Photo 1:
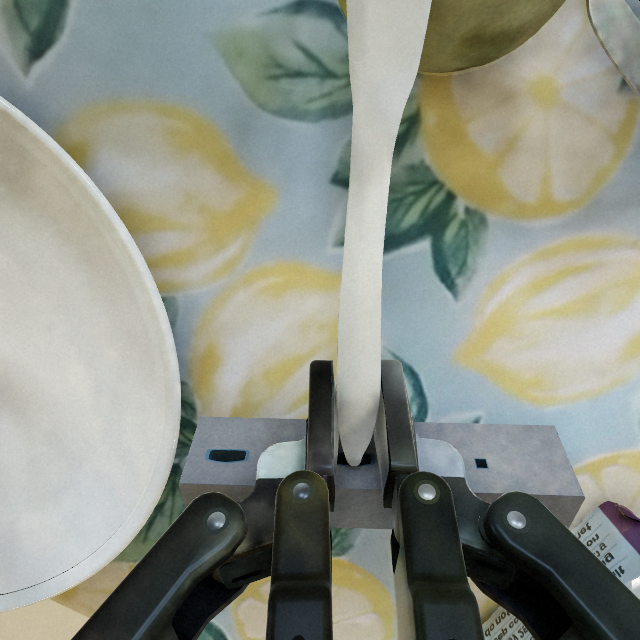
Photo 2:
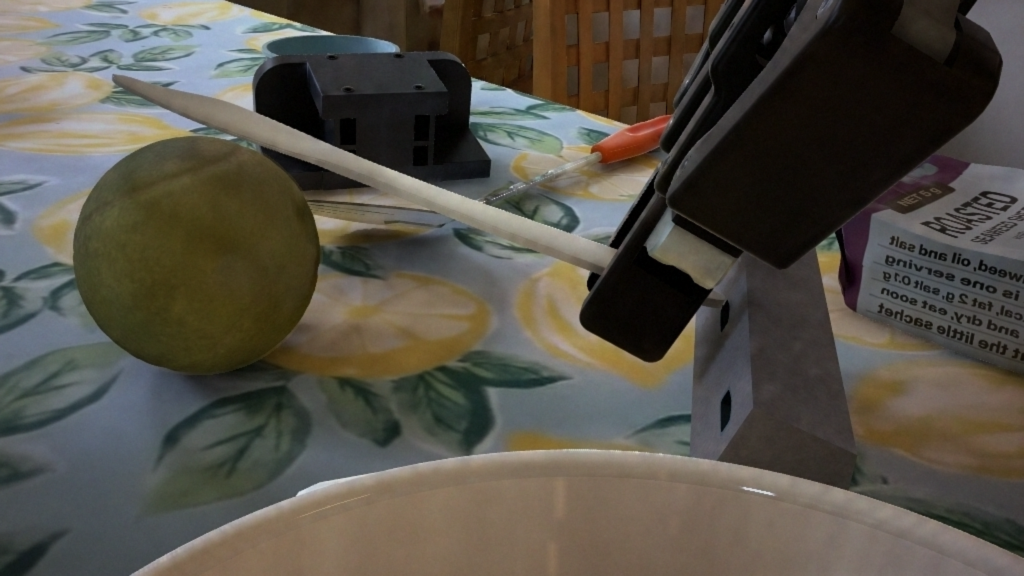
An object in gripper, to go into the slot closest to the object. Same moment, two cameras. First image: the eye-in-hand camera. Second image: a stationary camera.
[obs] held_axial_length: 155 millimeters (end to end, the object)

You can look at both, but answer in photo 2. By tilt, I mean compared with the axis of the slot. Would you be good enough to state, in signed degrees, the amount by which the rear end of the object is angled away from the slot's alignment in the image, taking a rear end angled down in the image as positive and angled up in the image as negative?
+4°
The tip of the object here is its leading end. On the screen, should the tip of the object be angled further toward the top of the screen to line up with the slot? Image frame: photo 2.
No
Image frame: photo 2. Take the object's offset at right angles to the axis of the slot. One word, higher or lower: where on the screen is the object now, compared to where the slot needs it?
higher
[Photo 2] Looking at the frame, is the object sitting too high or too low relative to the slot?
Too high
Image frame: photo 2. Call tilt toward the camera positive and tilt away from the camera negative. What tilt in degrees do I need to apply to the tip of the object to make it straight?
-3°
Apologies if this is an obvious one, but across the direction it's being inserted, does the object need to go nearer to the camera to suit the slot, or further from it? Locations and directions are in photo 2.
further
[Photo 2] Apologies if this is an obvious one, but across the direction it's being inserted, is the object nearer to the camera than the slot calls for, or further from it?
nearer
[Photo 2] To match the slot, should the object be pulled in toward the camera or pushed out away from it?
Pushed out
